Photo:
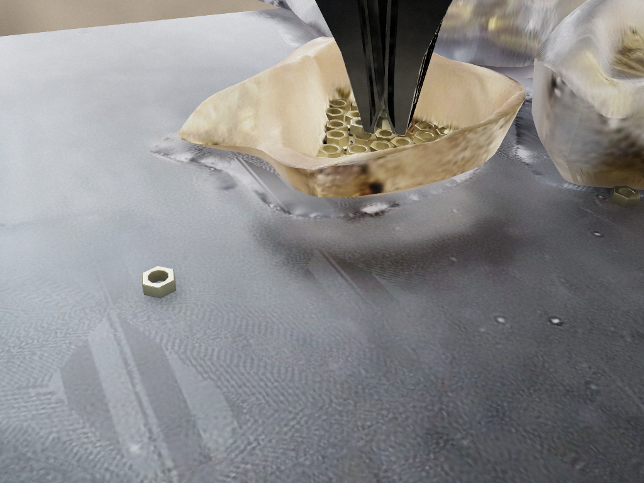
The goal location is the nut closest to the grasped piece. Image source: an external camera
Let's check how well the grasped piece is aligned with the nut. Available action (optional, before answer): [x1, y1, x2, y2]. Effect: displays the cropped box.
[340, 70, 440, 170]
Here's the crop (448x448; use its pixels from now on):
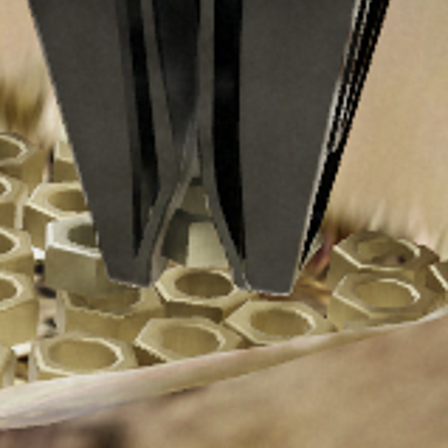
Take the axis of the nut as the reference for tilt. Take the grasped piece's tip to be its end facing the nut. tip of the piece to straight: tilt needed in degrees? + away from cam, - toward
-3°
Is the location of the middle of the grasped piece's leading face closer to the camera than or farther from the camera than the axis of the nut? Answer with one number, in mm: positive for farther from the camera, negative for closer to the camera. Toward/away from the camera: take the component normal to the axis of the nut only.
-0.3
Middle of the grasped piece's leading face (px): (200, 243)
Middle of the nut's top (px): (189, 338)
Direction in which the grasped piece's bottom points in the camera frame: [0.00, 0.78, 0.63]
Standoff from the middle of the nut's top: 8.2 mm
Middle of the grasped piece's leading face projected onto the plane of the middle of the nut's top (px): (189, 340)
